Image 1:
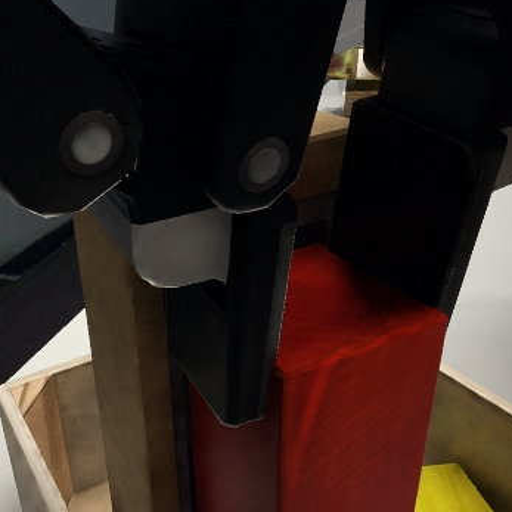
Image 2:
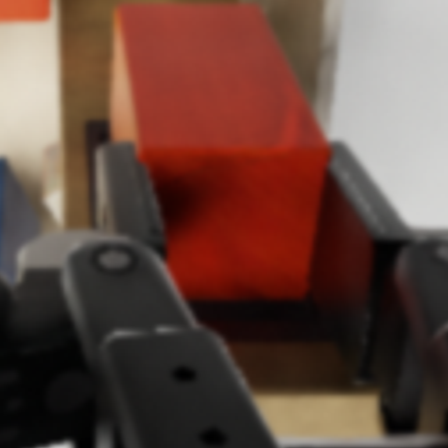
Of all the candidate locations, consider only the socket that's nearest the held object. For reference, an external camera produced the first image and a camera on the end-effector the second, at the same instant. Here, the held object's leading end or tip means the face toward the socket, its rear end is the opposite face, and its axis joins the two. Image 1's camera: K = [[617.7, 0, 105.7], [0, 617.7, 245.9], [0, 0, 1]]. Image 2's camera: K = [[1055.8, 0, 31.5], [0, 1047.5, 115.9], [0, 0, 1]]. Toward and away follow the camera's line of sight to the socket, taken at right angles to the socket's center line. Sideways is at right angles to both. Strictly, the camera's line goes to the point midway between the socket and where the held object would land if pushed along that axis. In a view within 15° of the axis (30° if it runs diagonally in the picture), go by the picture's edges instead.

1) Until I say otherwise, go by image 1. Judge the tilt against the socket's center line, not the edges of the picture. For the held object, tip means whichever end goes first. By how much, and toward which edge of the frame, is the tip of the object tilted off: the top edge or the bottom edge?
2° toward the top edge
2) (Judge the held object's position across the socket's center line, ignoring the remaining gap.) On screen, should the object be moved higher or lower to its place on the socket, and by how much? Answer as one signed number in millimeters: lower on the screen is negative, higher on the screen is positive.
+2 mm
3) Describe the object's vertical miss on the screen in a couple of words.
Too far down
